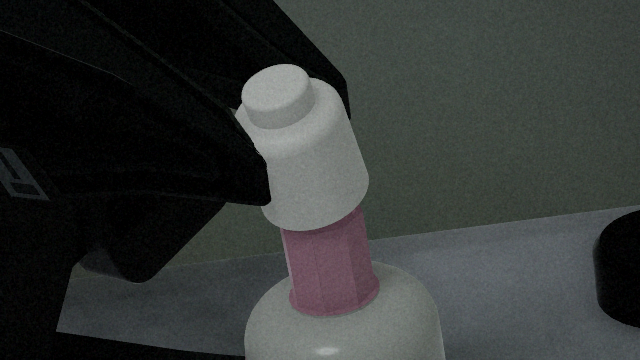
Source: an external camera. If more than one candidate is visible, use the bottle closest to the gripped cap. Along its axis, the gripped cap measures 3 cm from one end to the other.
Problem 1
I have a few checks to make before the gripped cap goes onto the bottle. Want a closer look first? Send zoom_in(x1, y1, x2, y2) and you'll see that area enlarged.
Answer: zoom_in(150, 30, 450, 330)
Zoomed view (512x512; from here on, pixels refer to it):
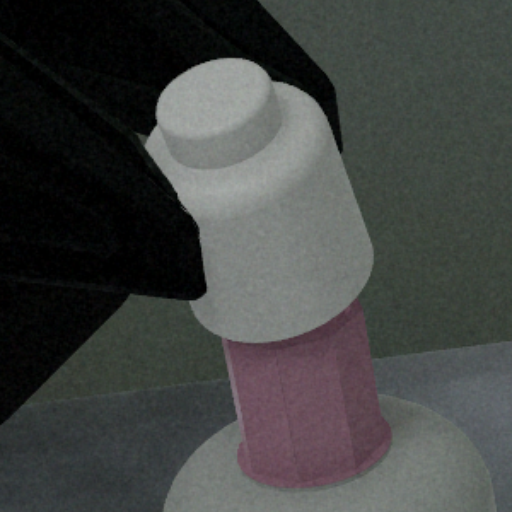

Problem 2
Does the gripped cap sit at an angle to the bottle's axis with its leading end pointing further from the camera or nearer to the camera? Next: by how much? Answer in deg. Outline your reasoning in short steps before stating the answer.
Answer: If it were straight, the gripped cap would be seen about 63° from end-on
It's seen about 50° from end-on
Its top leans 63 - 50 = 13° nearer to the camera, so its leading end points further from the camera
=> 13° further

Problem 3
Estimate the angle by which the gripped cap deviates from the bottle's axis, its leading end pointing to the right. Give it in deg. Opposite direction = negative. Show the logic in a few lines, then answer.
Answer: Leading end at (281, 274)
20 mm back along its center line: (234, 154)
If it were straight, that would be at (254, 128)
The difference has a component of 23.6 px to the left
At about 8.36 px/mm, that's 23.6 / 8.36 = 2.8 mm
Its top leans asin(2.8 / 20) = 8° that way, so its leading end points to the right
=> 8

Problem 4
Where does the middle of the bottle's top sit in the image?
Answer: (289, 311)

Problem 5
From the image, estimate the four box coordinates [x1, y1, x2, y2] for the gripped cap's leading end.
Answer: [190, 209, 373, 342]

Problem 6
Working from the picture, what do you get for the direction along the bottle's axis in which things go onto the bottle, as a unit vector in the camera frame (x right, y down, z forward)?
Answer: [0.16, 0.88, 0.44]

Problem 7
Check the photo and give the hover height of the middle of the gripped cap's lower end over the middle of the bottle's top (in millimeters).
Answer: 5.2

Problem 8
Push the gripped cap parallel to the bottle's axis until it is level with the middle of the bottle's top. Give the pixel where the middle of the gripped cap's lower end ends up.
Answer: (288, 311)

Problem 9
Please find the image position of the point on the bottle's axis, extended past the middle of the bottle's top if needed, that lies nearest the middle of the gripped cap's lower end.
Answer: (282, 274)
